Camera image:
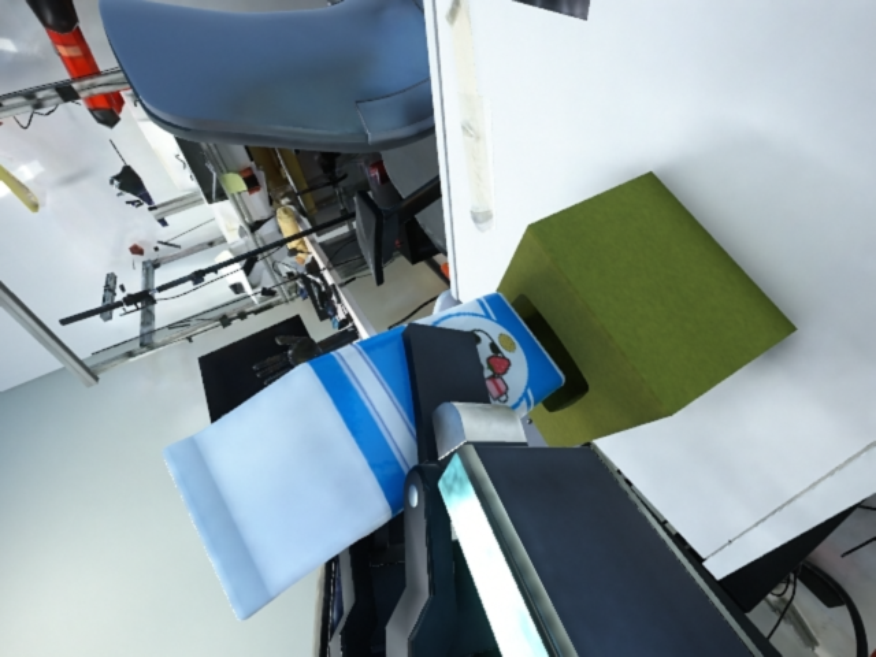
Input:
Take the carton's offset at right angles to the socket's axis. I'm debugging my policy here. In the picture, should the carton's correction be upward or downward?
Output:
Downward
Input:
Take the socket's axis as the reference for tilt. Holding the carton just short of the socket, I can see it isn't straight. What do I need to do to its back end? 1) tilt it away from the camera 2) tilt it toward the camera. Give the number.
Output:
1
